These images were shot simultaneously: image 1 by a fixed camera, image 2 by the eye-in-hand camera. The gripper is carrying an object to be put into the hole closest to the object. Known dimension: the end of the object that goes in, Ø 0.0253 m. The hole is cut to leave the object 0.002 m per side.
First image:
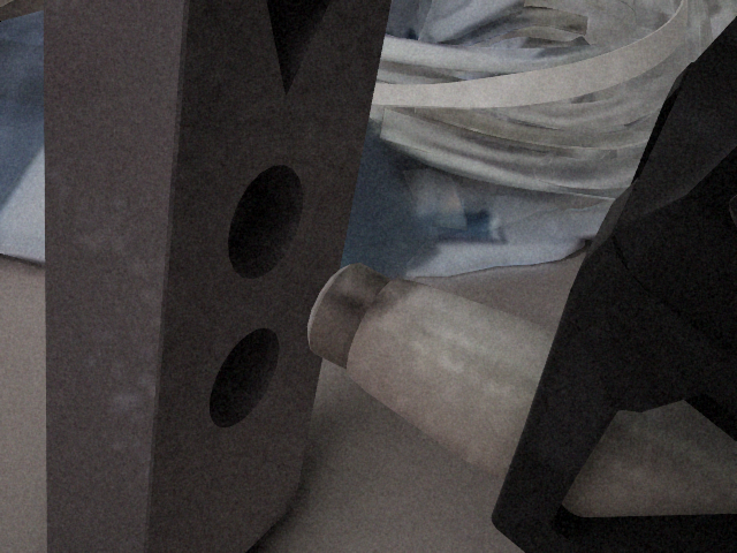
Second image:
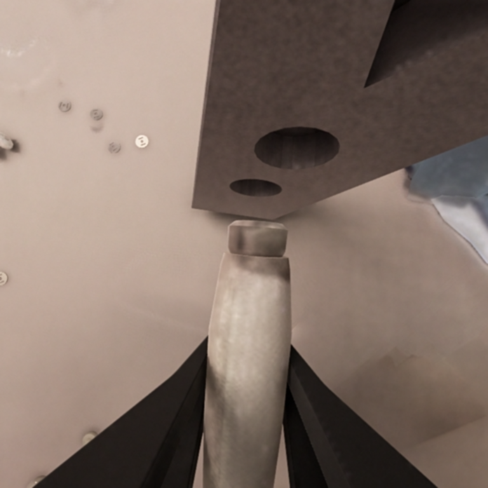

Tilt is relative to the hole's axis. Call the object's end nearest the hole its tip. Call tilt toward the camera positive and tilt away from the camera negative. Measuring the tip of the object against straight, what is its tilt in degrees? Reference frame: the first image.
+4°
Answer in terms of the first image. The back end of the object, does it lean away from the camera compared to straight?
Yes
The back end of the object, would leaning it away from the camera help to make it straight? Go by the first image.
No
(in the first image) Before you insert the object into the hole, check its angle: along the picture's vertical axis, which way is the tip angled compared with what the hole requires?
Up
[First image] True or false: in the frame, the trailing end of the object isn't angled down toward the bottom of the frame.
False
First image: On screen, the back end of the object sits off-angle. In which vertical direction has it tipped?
Down
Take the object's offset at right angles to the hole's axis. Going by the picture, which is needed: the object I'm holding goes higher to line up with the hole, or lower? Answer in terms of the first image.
higher
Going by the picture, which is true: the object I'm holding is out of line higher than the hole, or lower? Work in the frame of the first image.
lower
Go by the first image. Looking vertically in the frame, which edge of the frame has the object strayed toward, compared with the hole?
The bottom edge
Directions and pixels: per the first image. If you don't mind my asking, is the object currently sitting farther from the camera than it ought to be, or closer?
closer
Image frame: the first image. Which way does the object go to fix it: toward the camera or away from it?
Away from the camera, 3.4 mm.
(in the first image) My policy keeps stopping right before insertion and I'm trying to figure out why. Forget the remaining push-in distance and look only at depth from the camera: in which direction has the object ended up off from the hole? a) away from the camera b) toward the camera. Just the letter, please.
b
